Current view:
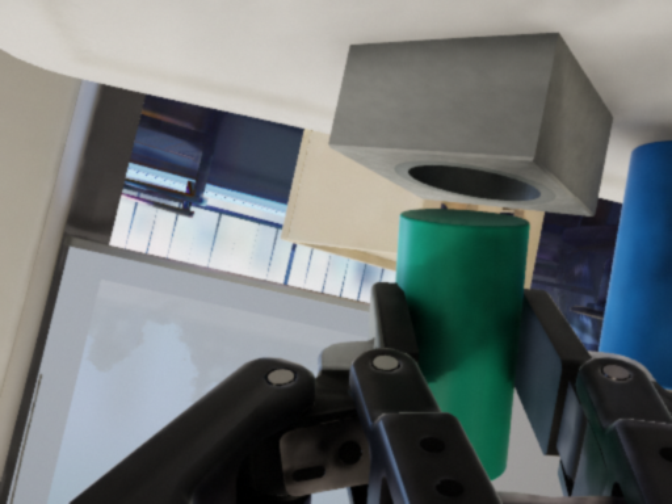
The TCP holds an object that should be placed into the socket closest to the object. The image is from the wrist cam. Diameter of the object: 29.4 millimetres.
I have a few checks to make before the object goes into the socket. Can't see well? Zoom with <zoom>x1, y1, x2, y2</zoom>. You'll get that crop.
<zoom>300, 120, 640, 460</zoom>
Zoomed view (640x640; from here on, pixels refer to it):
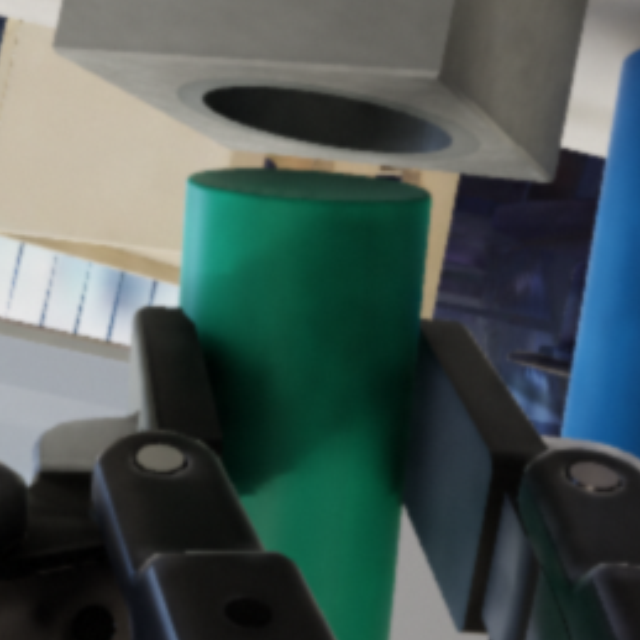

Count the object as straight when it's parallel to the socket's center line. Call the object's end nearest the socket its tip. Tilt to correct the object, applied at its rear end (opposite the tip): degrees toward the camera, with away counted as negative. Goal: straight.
16°

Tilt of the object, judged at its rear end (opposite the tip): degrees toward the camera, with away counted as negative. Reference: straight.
-16°

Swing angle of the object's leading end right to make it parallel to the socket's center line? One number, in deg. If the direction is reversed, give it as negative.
7

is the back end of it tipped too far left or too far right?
right

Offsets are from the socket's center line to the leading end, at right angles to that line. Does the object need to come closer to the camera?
No.

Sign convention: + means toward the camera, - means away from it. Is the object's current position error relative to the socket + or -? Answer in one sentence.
The error is +.

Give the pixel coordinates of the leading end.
[307, 183]

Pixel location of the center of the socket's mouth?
[325, 121]

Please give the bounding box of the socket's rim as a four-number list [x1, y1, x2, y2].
[202, 86, 452, 153]

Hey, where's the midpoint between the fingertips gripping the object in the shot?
[287, 373]

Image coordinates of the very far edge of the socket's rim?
[320, 144]

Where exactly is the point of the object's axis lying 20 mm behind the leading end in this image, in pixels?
[294, 343]

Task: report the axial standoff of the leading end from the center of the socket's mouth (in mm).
8.3

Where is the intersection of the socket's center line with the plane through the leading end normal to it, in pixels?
[311, 186]

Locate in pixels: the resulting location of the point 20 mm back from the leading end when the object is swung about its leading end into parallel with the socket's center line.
[275, 344]
